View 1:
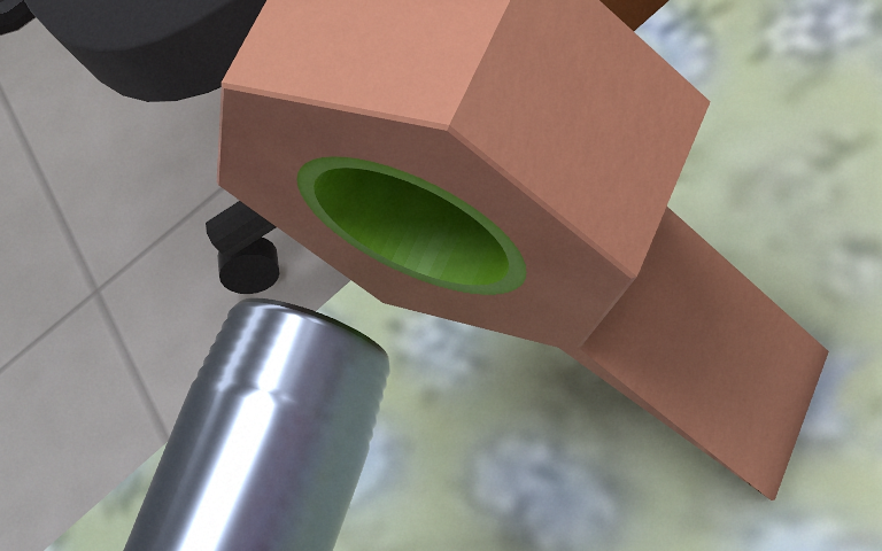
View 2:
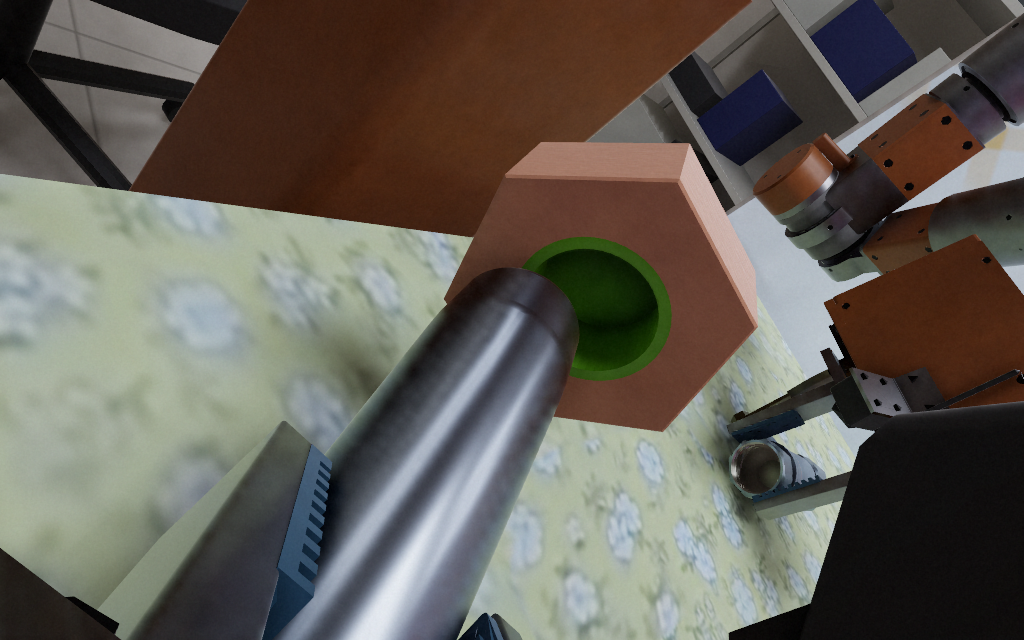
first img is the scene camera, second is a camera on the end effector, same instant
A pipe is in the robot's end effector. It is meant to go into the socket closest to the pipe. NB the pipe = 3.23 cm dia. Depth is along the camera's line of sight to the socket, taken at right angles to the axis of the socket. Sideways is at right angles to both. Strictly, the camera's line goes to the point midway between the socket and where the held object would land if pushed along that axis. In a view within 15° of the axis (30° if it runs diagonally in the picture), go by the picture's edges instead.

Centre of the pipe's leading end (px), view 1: (313, 333)
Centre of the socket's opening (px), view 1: (410, 228)
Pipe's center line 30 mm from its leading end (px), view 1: (250, 494)
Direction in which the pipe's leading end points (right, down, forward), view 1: [0.32, -0.89, 0.31]
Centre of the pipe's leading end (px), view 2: (520, 319)
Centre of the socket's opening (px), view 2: (588, 312)
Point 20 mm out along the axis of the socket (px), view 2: (572, 351)
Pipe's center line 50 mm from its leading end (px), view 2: (428, 471)
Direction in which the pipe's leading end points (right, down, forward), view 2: [0.34, -0.54, 0.77]
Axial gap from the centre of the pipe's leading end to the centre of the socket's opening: 20.6 mm
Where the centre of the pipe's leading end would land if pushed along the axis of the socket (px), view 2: (543, 282)
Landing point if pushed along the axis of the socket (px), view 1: (362, 234)
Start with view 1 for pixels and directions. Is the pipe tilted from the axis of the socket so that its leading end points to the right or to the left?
Left
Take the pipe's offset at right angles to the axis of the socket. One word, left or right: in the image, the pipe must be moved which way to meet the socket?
right
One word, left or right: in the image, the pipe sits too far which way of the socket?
left
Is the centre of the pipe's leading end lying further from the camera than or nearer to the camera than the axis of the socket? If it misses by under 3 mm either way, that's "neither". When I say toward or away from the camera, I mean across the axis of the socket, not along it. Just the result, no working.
Further
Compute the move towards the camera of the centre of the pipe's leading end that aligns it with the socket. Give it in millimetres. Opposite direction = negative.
12.6
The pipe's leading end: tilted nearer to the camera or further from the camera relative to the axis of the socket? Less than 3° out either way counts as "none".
none
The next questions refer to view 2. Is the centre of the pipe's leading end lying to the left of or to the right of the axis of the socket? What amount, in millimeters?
Left, 14.4 mm
